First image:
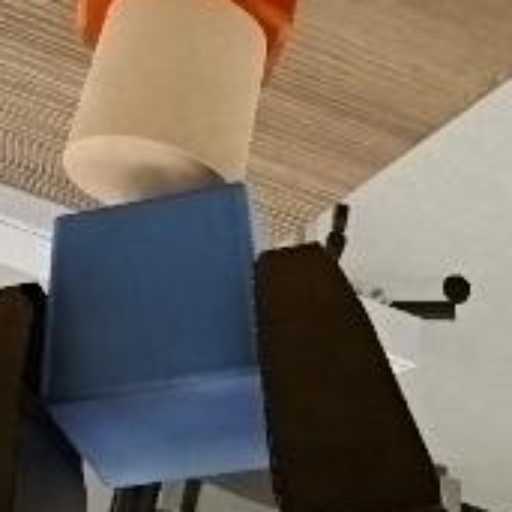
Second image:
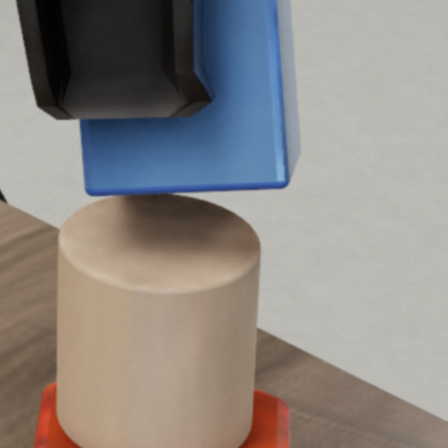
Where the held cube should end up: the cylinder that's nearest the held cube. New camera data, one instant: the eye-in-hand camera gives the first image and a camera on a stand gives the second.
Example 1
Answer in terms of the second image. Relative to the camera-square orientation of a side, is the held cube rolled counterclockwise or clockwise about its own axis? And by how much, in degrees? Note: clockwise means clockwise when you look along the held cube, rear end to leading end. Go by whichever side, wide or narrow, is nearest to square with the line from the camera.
7 degrees clockwise
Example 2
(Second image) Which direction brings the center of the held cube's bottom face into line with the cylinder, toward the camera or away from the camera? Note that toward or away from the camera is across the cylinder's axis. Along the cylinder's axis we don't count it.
toward
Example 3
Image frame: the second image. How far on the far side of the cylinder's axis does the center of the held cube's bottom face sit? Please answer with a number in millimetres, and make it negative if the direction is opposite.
4
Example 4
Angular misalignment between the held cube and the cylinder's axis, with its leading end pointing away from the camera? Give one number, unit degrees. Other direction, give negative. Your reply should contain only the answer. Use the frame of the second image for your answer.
-18
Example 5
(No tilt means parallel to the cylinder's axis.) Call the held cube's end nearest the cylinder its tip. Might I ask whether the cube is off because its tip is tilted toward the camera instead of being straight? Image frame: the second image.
Yes
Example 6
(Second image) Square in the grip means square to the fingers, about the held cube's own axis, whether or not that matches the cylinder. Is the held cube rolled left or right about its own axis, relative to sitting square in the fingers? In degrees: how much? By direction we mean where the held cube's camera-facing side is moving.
1 degree left
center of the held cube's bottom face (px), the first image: [171, 249]
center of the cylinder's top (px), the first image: [148, 185]
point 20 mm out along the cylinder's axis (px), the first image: [116, 308]
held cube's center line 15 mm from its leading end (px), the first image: [174, 339]
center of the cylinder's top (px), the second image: [159, 238]
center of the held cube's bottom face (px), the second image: [196, 176]
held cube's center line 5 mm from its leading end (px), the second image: [194, 142]
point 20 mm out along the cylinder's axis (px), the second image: [163, 112]
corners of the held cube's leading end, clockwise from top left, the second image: [114, 165], [302, 156], [289, 189], [83, 198]
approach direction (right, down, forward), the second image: [0.03, 0.92, 0.39]
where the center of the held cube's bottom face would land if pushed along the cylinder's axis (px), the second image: [194, 226]
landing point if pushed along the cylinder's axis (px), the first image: [182, 200]
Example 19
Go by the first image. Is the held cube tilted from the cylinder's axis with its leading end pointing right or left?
left
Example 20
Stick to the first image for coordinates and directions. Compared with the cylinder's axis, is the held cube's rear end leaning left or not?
no
